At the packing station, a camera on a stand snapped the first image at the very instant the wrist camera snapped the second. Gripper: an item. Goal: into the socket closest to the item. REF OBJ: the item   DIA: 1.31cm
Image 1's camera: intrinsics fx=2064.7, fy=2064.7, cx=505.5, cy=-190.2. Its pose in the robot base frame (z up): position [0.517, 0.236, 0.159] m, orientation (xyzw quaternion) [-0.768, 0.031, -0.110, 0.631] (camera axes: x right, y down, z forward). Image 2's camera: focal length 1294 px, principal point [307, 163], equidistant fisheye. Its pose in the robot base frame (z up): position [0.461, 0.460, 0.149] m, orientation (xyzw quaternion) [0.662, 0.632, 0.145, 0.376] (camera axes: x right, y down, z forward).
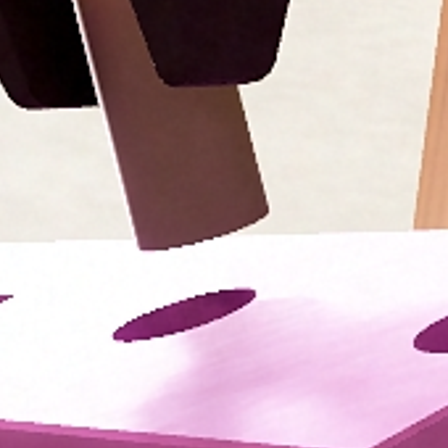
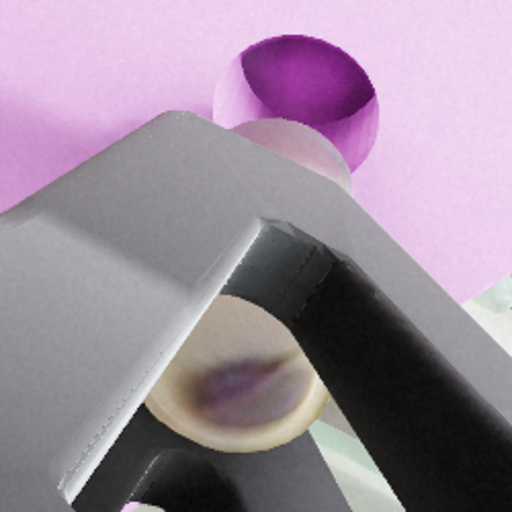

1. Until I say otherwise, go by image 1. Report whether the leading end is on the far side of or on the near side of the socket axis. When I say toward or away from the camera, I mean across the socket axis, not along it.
Near side
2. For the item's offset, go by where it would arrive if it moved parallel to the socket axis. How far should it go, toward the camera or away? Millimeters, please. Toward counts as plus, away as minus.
-1.4 mm
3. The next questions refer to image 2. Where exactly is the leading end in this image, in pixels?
[274, 191]
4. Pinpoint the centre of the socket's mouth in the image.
[295, 114]
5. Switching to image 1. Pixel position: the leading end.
[203, 231]
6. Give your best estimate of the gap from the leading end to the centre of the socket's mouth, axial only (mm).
7.5 mm
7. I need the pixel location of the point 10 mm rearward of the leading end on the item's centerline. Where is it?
[178, 130]
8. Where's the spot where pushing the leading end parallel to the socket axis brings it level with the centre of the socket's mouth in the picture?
[223, 305]
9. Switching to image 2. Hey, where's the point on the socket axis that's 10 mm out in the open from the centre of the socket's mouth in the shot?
[282, 160]
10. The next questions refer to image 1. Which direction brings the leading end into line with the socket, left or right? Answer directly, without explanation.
Left
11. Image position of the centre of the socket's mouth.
[185, 314]
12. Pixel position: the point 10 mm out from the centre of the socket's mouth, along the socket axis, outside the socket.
[158, 214]
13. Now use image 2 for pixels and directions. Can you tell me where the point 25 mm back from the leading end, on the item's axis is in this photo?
[234, 353]
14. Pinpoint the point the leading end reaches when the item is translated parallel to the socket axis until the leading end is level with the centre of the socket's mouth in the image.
[284, 156]
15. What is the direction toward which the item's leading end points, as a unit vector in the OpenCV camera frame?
[0.08, -0.40, 0.91]
